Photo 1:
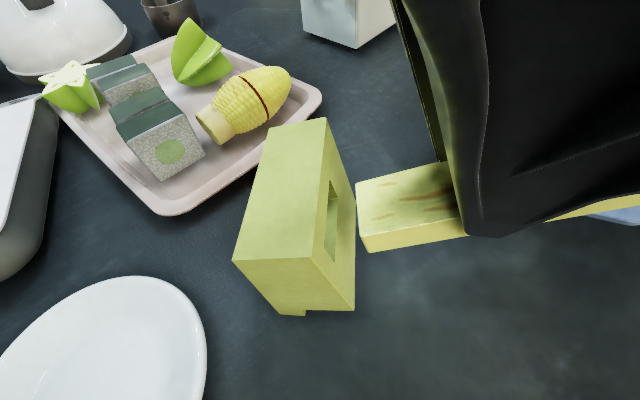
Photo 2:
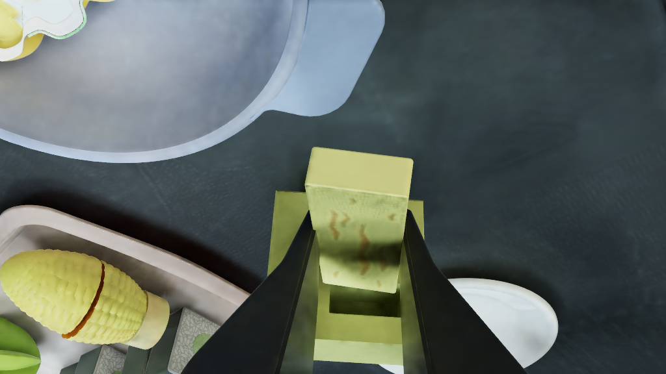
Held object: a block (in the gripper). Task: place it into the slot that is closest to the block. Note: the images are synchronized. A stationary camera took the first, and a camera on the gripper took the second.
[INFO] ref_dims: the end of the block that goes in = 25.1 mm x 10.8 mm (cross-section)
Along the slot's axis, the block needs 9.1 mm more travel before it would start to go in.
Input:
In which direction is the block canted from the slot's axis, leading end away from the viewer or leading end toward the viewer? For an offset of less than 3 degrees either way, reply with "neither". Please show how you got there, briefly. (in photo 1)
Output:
If it were straight, the block would be seen about 81° from end-on
It's seen about 81° from end-on
Its rear end leans 81 - 81 = 0°
So: neither

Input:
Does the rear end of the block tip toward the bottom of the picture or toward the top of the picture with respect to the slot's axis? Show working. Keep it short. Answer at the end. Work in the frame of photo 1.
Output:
Leading end at (360, 216)
30 mm back along its center line: (448, 197)
If it were straight, that would be at (450, 209)
The difference has a component of 11.8 px toward the top of the picture
At about 3.02 px/mm, that's 11.8 / 3.02 = 3.9 mm
Its rear end leans asin(3.9 / 30) = 7° that way, so its leading end points toward the bottom of the picture
So: Up

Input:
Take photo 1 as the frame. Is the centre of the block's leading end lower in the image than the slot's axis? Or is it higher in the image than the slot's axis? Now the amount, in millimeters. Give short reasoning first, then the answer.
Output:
Leading end at (360, 216), slot at (331, 219)
Gap along the axis ≈ 9.1 mm
Pushed straight in, it lands at (336, 218)
Its miss has a component of 0.5 px toward the top of the picture
Scale that way ≈ 2.77 px/mm
Offset = 0.5 / 2.77 = 0.2 mm
So: Higher, 0.2 mm

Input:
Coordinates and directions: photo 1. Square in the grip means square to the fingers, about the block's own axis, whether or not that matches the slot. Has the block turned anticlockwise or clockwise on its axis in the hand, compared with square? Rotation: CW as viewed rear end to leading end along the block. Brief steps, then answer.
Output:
Across its leading end, its midline runs from (358, 192) to (363, 245)
Square in the fingers, that would run from (357, 189) to (364, 248)
So it's rolled about 8° clockwise
So: Clockwise

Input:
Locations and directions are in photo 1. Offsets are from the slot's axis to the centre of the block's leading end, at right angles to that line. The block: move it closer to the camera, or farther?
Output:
Closer

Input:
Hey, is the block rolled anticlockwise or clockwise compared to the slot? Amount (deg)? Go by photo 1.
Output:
Clockwise, 7 degrees
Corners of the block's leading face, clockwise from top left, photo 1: (354, 182), (361, 200), (367, 254), (358, 236)
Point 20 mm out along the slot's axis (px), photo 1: (390, 214)
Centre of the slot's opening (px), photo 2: (367, 298)
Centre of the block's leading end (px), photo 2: (361, 273)
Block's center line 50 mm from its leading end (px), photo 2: (360, 214)
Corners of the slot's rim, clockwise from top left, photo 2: (330, 279), (405, 284), (406, 317), (328, 313)
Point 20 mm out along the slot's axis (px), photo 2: (374, 276)
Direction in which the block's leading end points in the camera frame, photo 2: [0.04, 0.45, 0.89]
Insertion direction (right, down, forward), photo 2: [-0.07, 0.51, 0.86]
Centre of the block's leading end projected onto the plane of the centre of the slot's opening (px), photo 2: (358, 283)
